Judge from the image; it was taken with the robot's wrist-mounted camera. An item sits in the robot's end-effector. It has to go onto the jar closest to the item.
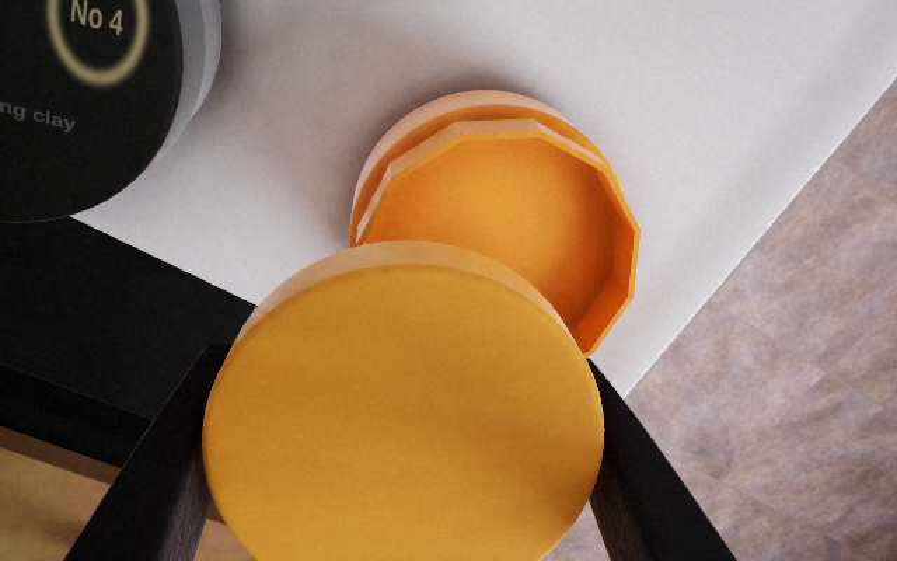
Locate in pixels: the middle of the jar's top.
[499, 272]
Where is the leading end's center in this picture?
[406, 411]
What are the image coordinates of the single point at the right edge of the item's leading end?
[582, 379]
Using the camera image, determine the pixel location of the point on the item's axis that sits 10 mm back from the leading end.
[407, 438]
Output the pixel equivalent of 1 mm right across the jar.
4.3
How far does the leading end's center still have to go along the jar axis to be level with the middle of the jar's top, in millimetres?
26.3 mm
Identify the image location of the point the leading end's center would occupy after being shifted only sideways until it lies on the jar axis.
[519, 328]
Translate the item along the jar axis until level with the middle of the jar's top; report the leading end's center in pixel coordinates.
[403, 345]
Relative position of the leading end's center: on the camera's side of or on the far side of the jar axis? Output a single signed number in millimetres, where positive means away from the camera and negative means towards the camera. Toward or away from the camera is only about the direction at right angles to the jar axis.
14.8
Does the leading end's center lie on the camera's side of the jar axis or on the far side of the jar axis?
Far side
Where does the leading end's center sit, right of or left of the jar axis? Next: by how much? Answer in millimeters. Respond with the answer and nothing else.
25.2 mm left
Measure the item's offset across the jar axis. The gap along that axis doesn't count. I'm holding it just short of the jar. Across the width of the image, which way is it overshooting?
To the left.
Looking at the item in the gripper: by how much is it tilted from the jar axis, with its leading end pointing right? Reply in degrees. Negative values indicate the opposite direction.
-1
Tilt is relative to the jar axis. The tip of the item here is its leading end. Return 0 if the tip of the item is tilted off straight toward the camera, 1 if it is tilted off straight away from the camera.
1
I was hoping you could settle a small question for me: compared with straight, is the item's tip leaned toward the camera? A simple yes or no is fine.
No
